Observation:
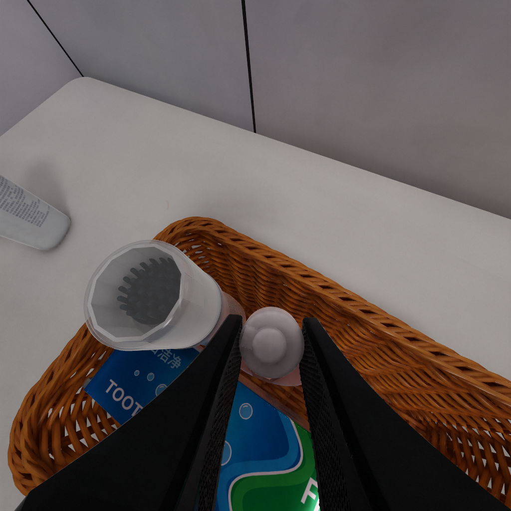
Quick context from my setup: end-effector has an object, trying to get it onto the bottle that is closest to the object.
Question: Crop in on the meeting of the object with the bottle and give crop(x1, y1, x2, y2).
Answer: crop(210, 280, 350, 420)
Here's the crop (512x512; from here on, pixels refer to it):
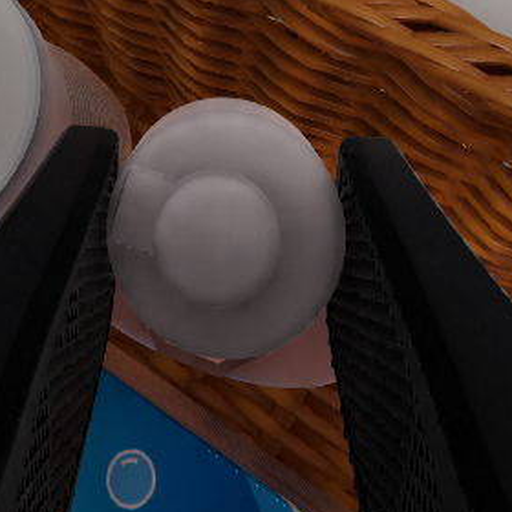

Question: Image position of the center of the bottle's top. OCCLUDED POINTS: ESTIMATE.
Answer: x=212, y=285

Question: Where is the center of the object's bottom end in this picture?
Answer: x=224, y=201

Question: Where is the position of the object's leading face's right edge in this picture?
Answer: x=329, y=201

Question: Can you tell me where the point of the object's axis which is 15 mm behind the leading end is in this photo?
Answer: x=224, y=236

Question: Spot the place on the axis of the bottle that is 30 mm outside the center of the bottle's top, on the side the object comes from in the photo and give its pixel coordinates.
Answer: x=202, y=311

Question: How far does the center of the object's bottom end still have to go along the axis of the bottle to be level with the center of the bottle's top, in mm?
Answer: Can't tell exactly from nearly end-on: roughly 0 to 10 mm. A side view would help.

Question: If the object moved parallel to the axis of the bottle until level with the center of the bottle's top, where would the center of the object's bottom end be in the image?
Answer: x=225, y=202

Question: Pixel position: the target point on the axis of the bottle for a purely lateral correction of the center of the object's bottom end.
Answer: x=211, y=289

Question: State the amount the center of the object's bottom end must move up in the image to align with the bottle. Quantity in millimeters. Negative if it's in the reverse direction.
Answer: -9.7

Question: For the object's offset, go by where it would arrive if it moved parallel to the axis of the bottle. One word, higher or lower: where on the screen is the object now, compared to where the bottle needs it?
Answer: higher

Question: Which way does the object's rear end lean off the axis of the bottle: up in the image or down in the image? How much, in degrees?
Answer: Down, 14°
